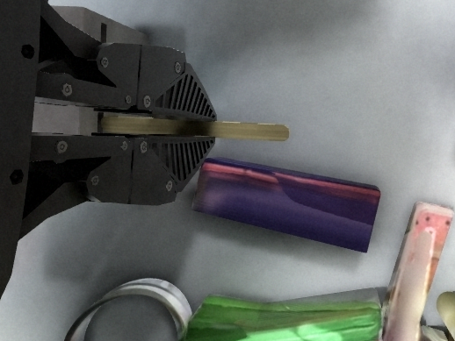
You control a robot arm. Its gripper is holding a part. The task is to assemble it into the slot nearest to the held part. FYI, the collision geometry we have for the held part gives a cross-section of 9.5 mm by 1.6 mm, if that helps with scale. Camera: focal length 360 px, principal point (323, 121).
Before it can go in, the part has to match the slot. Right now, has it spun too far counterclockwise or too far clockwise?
counterclockwise
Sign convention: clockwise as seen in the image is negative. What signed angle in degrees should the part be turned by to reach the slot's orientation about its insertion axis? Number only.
-16
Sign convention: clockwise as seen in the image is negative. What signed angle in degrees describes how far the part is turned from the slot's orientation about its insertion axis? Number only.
16
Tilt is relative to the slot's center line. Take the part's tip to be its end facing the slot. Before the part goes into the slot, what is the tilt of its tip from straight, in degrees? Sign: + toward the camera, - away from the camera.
-2°
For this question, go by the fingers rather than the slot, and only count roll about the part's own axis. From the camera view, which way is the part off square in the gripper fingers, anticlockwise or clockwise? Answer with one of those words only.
anticlockwise
